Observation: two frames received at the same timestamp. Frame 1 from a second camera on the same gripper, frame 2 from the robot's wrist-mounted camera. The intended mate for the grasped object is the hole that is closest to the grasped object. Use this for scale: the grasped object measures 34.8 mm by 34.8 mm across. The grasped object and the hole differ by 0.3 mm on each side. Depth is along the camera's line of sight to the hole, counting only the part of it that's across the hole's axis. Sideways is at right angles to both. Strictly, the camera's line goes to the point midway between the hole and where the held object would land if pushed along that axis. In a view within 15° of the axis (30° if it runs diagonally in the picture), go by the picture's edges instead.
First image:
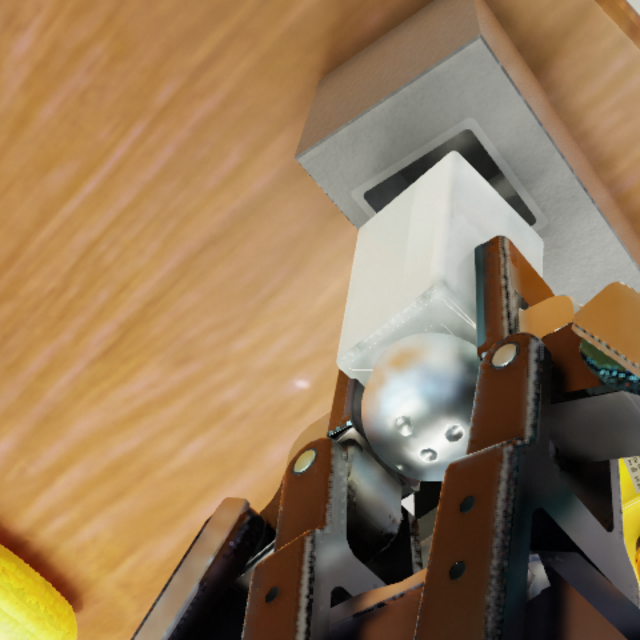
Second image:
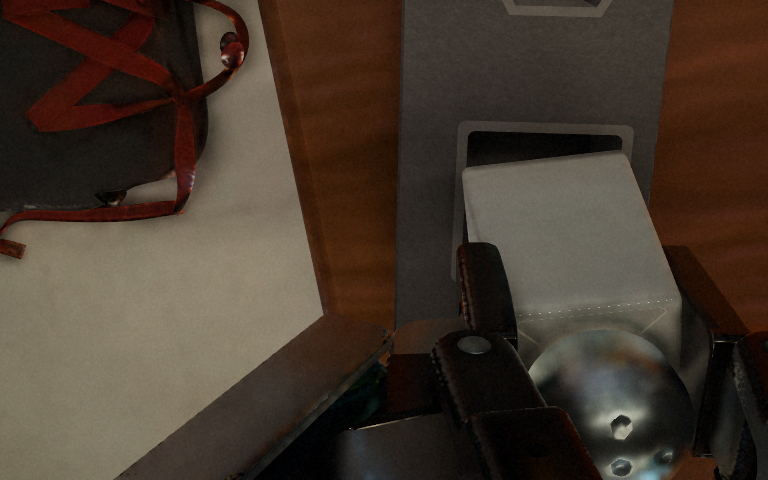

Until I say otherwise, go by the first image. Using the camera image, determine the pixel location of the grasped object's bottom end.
(450, 235)
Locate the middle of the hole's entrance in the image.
(450, 208)
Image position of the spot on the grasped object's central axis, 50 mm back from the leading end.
(438, 350)
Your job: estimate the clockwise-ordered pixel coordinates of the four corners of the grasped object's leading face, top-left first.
(356, 229), (454, 146), (545, 240), (446, 314)
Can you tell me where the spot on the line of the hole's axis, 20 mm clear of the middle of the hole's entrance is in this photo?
(453, 248)
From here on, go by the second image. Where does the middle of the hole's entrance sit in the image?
(539, 206)
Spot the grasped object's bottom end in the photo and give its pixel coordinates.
(546, 229)
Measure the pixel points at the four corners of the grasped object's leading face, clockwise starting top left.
(460, 166), (625, 147), (627, 290), (475, 305)
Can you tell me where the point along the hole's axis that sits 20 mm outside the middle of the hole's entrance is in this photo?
(549, 234)
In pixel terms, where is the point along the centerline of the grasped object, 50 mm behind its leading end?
(585, 355)
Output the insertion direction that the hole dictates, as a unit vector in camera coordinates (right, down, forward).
[0.05, -0.34, 0.94]
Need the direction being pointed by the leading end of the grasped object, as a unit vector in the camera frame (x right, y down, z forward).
[0.03, -0.44, 0.90]
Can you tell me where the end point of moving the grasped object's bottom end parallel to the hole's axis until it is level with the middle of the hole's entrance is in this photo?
(539, 209)
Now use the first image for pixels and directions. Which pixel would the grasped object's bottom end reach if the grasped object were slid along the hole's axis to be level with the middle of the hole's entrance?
(448, 206)
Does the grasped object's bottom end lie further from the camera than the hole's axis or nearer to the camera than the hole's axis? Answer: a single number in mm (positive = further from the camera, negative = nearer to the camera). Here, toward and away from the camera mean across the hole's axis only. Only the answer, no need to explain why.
-0.6
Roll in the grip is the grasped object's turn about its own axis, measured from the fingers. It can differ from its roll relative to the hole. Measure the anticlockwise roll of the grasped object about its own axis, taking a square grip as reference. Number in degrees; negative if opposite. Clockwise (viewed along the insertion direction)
7
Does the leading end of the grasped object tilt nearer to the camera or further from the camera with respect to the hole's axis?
further
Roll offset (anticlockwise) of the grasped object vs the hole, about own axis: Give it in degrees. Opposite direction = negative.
9
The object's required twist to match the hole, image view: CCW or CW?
CW
